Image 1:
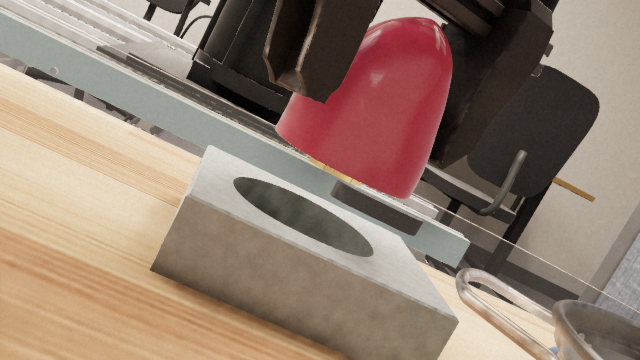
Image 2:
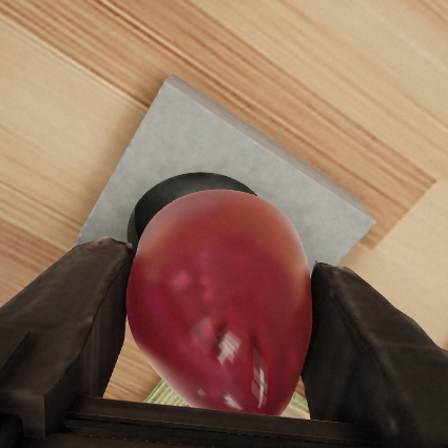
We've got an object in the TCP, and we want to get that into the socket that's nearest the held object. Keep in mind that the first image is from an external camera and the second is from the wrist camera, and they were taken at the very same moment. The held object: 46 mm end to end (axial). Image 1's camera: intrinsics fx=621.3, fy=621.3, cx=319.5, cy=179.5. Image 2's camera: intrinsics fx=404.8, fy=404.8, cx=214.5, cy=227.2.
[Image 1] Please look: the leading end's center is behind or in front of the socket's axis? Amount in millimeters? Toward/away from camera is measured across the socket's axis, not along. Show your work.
Image 1: leading end at (342, 162), socket at (304, 214)
Image 2: leading end at (219, 264), socket at (200, 240)
Let g be the gap along the axis, d the offset away from image 1's camera, and s the offset to the right in image 1
s ≈ 2.5 mm
In image 1 it looks 17.6 mm out along the axis: 0.98 g + 0.22 d = 17.6
In image 2 it looks 5.4 mm out along the axis: 0.47 g - 0.69 d + 0.55 s = 5.4
Solving: g = 16.7 mm, d = 5.6 mm
Answer: 5.6 mm behind
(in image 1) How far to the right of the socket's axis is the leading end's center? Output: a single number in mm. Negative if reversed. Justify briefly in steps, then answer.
Leading end at (342, 162), socket at (304, 214)
Gap along the axis ≈ 16.8 mm
Pushed straight in, it lands at (314, 214)
Its miss has a component of 8.8 px to the right
Scale that way ≈ 3.59 px/mm
Offset = 8.8 / 3.59 = 2.5 mm
Answer: 2.5
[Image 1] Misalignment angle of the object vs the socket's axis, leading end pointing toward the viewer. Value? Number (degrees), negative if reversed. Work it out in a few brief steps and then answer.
If it were straight, the object would be seen about 83° from end-on
It's seen about 83° from end-on
Its rear end leans 83 - 83 = 0°
Answer: 0
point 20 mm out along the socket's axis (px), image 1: (338, 150)
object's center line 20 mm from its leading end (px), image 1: (375, 98)
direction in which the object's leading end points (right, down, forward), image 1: [-0.46, 0.87, 0.17]
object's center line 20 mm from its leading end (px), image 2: (218, 313)
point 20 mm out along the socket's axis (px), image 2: (196, 278)
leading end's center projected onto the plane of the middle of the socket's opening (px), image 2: (220, 234)
